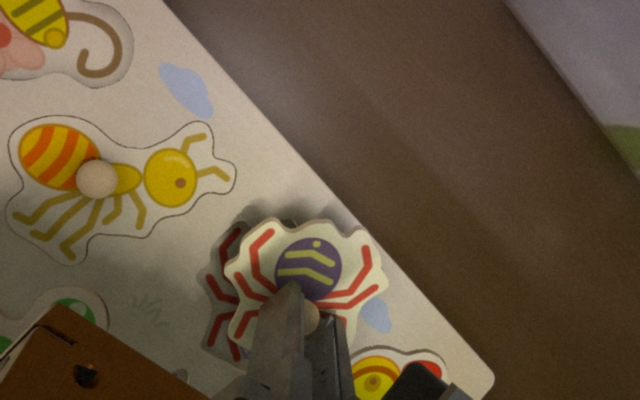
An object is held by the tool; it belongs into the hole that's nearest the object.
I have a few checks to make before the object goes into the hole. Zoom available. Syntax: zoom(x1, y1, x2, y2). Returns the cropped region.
zoom(120, 30, 490, 400)
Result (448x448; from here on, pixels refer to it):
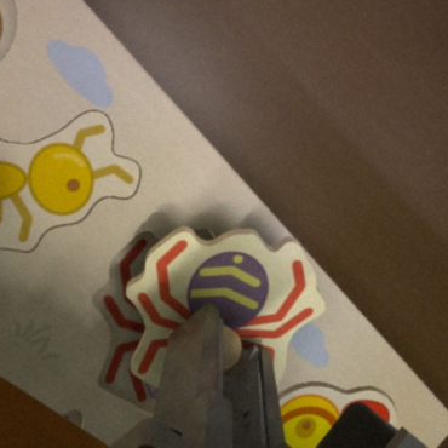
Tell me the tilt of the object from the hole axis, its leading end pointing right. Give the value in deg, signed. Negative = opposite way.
14
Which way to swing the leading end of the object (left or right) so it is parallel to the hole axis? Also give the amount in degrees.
14° left
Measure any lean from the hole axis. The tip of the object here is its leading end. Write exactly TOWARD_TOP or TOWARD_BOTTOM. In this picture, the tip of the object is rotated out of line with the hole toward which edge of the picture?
TOWARD_TOP
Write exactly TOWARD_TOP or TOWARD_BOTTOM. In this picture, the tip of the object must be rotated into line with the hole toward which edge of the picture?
TOWARD_BOTTOM
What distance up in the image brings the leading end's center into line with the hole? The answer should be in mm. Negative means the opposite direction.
-7
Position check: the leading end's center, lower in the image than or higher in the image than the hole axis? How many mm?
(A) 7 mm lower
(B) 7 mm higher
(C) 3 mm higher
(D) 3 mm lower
B
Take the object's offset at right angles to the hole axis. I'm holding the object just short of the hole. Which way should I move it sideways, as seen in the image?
Left.
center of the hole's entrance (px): x=184, y=321
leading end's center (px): x=222, y=314
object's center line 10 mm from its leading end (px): x=224, y=334
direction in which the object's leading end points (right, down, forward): [-0.08, -0.43, 0.90]
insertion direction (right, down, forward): [-0.34, -0.17, 0.93]
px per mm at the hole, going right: 3.0
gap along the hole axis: 16 mm
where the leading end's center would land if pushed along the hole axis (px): x=207, y=298
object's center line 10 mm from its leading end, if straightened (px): x=233, y=326
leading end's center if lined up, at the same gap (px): x=198, y=339
